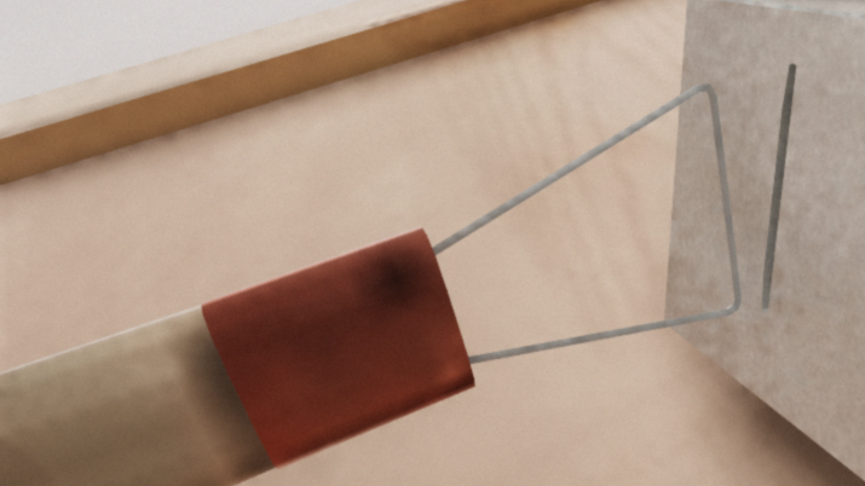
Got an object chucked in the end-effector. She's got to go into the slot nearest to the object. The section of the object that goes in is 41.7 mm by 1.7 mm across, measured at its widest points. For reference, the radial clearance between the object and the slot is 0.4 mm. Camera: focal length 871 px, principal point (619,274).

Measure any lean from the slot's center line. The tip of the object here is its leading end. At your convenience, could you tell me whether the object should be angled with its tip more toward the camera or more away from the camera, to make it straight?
Away
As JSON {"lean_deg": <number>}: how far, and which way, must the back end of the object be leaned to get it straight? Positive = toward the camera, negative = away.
{"lean_deg": 5.8}
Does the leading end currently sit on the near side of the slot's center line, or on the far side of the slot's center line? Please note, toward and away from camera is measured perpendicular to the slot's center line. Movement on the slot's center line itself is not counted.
far side
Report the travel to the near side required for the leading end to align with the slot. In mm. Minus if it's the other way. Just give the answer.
2
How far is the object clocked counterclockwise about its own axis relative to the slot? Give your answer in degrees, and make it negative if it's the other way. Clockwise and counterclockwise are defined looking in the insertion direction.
-3.0
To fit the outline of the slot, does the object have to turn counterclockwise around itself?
yes
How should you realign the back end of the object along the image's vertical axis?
Tilt it up
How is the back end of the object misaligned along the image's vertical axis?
Tilted down
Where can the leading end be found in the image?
(730,202)
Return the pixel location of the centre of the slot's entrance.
(777,193)
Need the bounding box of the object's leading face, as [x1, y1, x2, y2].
[714, 82, 744, 307]
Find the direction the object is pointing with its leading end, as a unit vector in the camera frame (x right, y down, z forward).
[0.89, -0.35, 0.30]
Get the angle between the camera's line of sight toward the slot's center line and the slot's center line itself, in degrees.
54.2
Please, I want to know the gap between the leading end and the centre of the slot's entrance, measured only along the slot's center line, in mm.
8
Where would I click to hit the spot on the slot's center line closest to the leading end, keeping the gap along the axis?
(735,197)
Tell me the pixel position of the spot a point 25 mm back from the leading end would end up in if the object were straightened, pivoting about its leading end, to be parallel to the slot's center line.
(590,214)
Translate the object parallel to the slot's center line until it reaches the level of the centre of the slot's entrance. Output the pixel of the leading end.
(771,198)
